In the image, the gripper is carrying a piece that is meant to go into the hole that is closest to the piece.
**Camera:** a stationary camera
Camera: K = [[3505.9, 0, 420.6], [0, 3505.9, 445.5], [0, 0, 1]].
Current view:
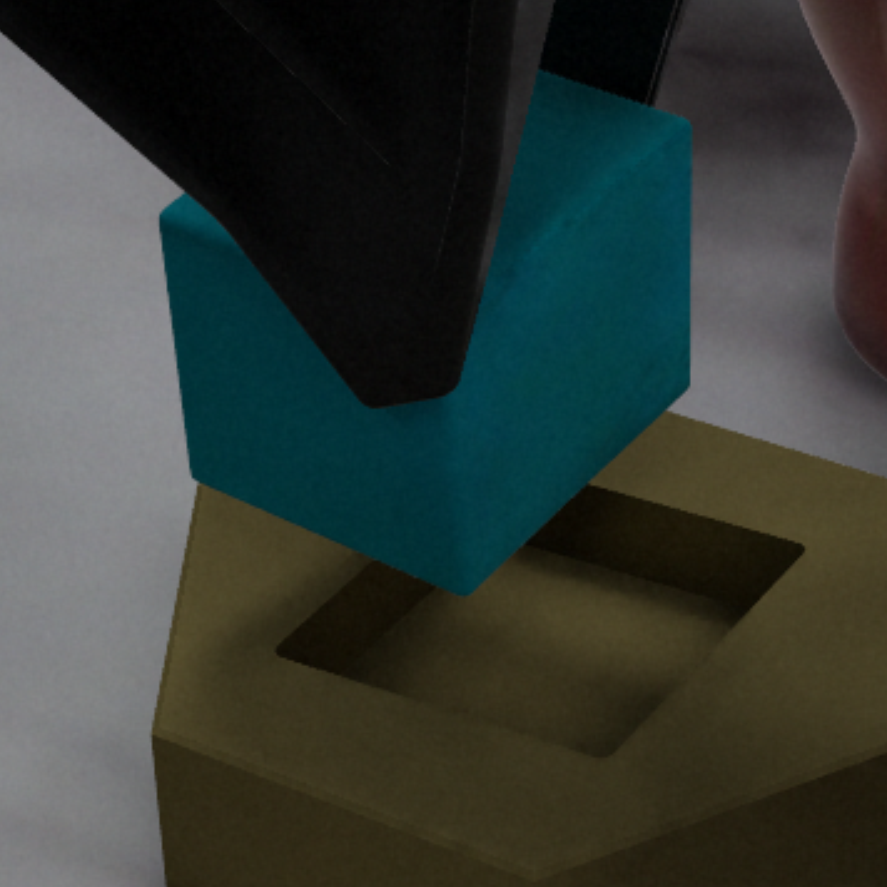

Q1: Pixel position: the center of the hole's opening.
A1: (544, 598)
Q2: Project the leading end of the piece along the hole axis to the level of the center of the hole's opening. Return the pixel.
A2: (448, 577)
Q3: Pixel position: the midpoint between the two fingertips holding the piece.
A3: (515, 268)
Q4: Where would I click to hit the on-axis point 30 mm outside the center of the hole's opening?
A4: (539, 383)
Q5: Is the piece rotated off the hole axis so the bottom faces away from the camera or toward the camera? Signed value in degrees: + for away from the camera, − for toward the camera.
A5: 8.3
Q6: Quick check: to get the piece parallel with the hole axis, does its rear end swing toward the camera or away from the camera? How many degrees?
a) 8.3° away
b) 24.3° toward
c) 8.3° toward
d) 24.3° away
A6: a
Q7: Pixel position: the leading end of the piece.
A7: (442, 436)
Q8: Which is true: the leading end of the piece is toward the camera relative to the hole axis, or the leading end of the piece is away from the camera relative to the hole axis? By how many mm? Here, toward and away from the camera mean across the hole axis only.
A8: Away, 5.0 mm
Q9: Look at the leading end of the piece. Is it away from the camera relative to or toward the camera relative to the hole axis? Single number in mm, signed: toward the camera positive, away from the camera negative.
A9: -5.0
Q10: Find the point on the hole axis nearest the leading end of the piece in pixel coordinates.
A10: (541, 456)
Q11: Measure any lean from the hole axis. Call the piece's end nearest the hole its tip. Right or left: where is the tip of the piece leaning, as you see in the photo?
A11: right
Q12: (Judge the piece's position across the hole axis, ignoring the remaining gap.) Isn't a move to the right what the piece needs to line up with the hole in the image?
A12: Yes
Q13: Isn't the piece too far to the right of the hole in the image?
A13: No
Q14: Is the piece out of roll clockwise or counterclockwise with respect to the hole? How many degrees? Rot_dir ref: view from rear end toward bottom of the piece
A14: Clockwise, 6.3°
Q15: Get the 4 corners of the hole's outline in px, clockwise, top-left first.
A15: (270, 651), (496, 448), (808, 547), (598, 771)
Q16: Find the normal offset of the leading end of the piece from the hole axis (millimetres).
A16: 12.3 mm
